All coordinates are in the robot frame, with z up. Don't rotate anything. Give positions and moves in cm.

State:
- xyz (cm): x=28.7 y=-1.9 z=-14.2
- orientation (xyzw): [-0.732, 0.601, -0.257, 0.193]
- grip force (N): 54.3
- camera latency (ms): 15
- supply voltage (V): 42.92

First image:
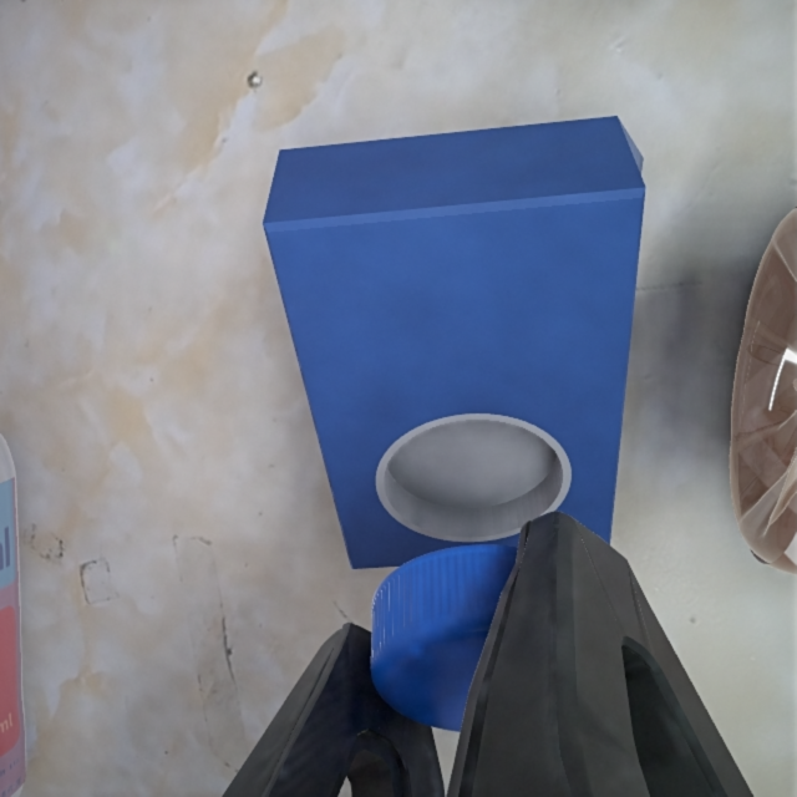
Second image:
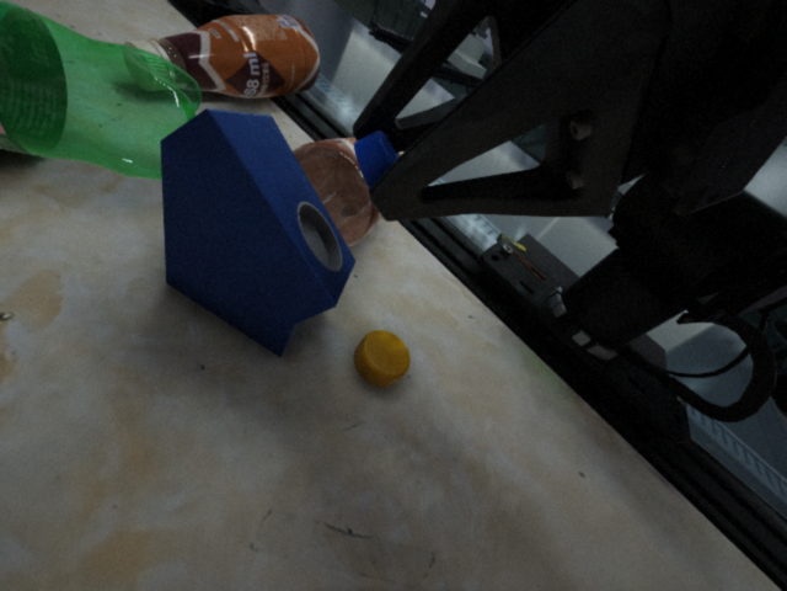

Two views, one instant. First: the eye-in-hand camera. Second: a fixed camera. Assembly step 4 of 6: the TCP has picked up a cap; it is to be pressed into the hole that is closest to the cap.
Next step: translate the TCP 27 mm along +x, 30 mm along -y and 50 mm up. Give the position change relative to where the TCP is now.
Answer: x=2.7 y=-3.0 z=5.0
